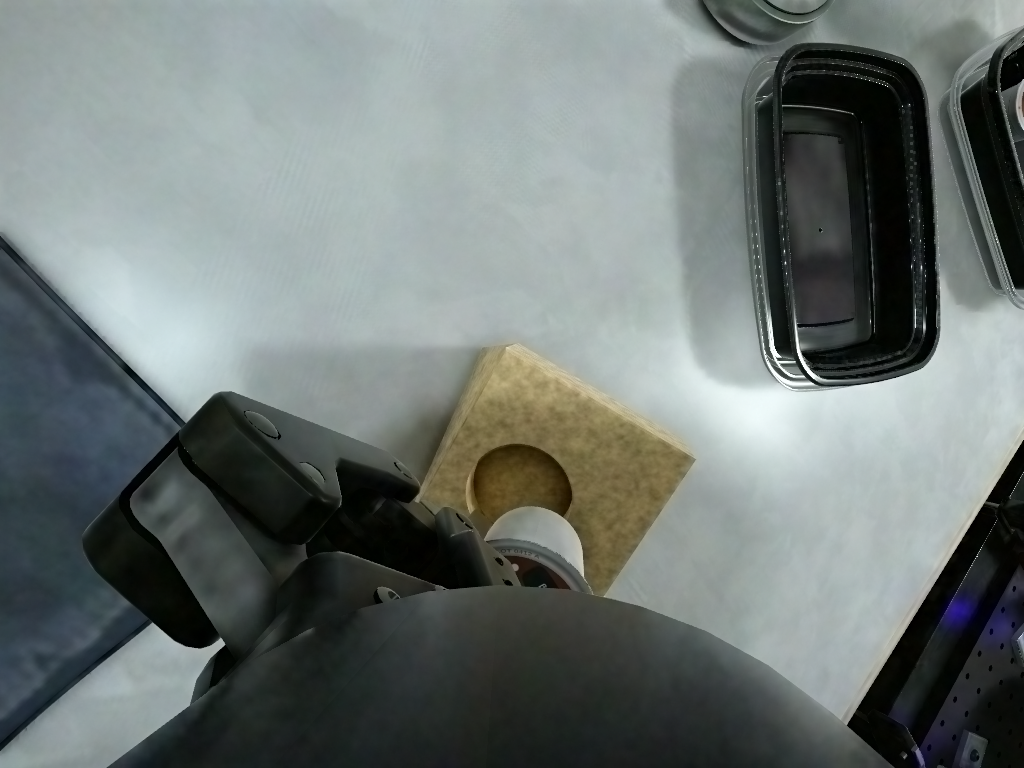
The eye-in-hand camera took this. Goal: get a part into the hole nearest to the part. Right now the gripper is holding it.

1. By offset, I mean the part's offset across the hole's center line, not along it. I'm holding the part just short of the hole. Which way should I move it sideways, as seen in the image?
Left.
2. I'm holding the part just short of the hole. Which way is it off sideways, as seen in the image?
Right.
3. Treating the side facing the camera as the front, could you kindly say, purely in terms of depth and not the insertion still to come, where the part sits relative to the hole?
Behind it
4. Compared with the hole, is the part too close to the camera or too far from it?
Too far
